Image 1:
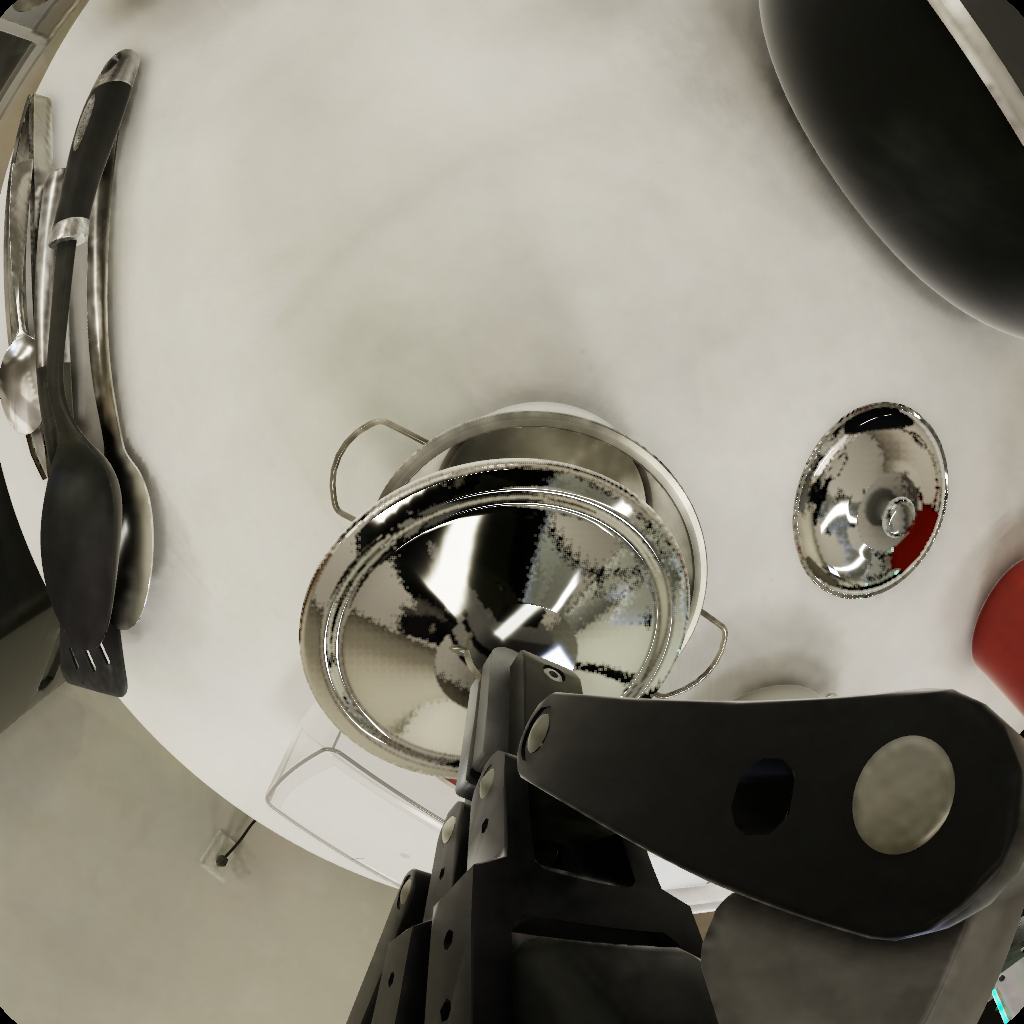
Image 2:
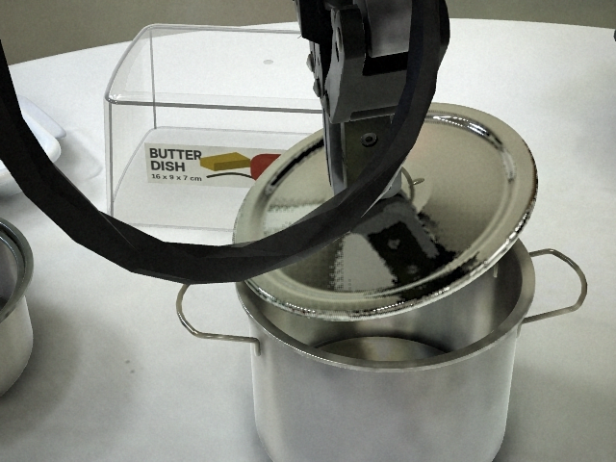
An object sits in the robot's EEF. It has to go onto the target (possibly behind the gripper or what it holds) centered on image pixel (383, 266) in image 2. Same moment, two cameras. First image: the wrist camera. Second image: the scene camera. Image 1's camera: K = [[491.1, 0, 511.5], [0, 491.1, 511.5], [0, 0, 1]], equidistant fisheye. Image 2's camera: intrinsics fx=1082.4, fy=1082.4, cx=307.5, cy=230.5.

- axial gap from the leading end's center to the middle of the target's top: 17.2 mm
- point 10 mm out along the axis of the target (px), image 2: (384, 241)
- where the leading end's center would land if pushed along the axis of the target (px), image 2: (379, 246)
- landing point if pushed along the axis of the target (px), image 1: (511, 619)
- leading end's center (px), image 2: (380, 204)
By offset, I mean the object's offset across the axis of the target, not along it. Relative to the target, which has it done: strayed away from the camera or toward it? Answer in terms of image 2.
away
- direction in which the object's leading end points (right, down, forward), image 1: [-0.19, -0.39, 0.90]
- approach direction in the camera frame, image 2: [0.02, 0.81, 0.58]
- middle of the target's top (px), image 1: (532, 591)
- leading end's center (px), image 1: (505, 653)
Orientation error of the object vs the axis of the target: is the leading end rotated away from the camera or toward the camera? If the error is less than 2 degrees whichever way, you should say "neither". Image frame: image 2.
away
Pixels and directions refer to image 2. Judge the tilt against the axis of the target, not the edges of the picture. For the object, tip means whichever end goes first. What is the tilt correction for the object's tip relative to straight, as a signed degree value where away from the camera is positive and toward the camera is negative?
-7°
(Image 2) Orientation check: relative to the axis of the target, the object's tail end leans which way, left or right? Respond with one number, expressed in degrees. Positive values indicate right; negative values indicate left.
-16
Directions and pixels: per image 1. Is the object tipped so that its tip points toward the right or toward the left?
Its tip points toward the left.
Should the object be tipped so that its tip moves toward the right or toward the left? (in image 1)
Its tip should move toward the right.
